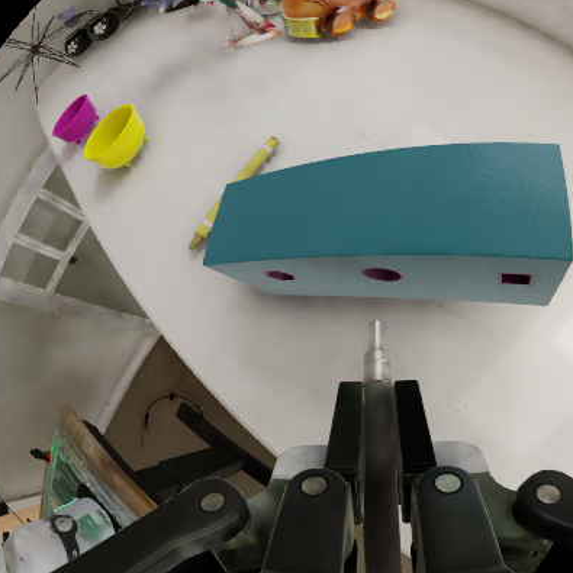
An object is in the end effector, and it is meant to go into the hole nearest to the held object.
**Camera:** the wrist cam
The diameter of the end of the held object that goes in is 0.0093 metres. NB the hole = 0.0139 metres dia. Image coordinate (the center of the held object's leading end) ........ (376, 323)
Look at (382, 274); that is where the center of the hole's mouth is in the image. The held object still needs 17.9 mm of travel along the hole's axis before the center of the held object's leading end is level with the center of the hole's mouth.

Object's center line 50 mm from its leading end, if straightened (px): (357, 465)
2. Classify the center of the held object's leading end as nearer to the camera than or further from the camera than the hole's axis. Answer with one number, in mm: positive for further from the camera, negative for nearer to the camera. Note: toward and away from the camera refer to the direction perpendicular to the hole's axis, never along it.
0.1
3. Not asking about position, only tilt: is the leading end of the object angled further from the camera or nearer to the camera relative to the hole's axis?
Further
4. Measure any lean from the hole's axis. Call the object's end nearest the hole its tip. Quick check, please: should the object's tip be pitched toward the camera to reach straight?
Yes
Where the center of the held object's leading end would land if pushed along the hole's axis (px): (382, 275)
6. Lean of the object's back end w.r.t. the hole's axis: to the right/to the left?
Right
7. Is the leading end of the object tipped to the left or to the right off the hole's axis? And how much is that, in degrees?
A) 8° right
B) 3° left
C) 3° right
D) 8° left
D
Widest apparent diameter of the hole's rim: 38 px
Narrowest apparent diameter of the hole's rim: 12 px
